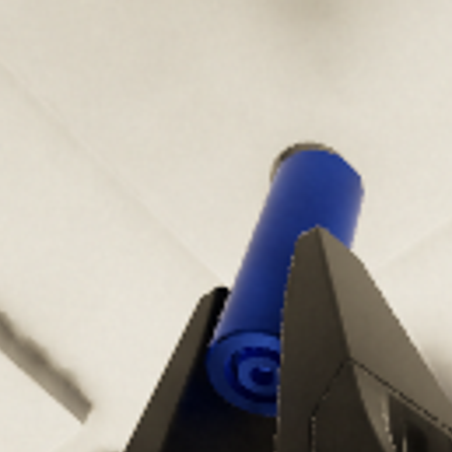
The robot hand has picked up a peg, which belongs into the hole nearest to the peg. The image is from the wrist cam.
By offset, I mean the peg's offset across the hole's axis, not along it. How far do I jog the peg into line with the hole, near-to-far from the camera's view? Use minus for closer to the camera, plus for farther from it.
+10 mm
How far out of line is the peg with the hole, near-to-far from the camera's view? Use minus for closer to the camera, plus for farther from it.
-10 mm
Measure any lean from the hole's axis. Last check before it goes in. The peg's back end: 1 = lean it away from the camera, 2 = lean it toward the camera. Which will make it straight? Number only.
2
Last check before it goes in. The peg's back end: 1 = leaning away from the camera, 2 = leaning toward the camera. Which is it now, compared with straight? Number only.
1
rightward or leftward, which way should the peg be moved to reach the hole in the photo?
leftward
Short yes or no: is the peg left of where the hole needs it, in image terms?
No
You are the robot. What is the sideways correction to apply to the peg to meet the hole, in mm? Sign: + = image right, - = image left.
-2 mm
